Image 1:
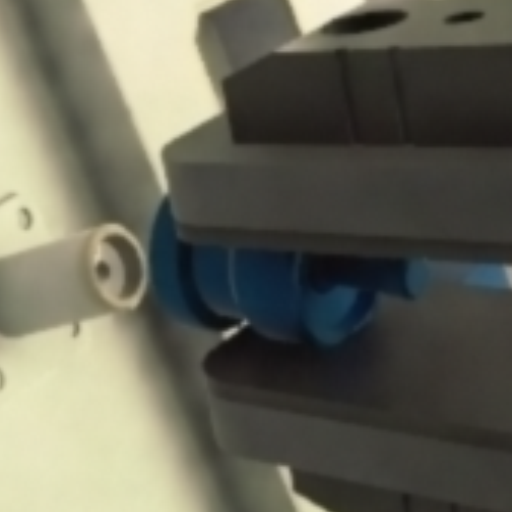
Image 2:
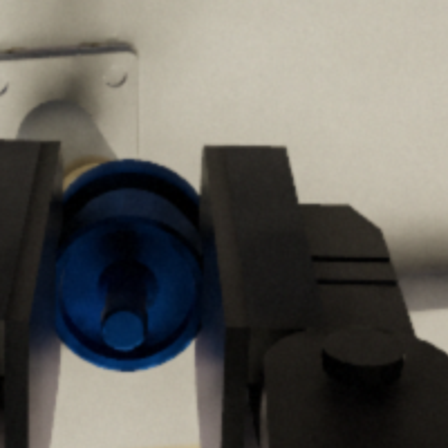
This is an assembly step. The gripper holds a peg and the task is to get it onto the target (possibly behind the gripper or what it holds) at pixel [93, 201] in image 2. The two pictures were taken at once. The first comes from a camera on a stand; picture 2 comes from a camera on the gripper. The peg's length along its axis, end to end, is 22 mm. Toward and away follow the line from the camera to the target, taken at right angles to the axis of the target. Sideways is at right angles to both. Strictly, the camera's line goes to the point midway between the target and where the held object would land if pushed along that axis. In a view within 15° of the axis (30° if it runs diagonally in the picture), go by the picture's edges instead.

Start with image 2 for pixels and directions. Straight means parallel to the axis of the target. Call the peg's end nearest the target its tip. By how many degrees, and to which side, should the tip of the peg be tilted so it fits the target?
10.7° to the left
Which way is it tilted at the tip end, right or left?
right
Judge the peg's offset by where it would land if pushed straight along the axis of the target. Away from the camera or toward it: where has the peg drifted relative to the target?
Toward it
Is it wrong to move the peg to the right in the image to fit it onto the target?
Yes
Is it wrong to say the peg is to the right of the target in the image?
No
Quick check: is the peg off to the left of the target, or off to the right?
It's off to the right.
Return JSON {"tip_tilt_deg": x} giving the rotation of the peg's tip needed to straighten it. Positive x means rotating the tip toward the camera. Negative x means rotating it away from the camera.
{"tip_tilt_deg": 12.5}
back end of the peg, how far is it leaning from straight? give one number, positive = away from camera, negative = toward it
-12.5°
